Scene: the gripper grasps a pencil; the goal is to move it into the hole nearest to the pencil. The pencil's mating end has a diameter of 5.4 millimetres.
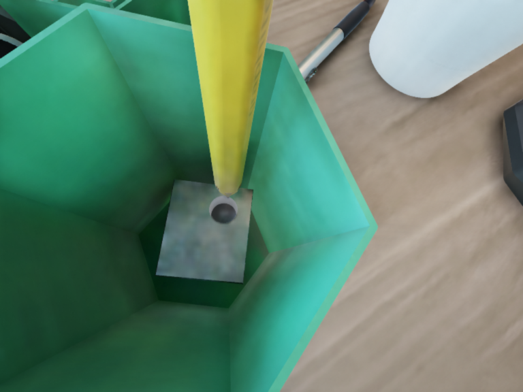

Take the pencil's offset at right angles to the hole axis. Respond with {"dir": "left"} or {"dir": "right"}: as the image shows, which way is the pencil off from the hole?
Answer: {"dir": "right"}
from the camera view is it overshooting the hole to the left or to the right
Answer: to the right
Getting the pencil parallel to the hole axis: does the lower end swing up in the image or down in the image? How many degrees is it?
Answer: Up, 1°
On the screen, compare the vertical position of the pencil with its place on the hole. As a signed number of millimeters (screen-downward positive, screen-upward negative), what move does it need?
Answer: +4 mm
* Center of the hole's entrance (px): [223, 209]
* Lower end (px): [228, 197]
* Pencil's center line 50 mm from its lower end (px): [229, 110]
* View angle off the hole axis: 12°
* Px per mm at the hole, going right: 2.9
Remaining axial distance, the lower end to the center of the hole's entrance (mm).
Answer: Unclear from nearly end-on: roughly 0 to 5 mm. A side view would settle it.
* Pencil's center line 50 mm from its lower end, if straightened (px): [230, 114]
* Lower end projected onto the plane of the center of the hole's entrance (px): [227, 198]
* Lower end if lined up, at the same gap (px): [223, 208]
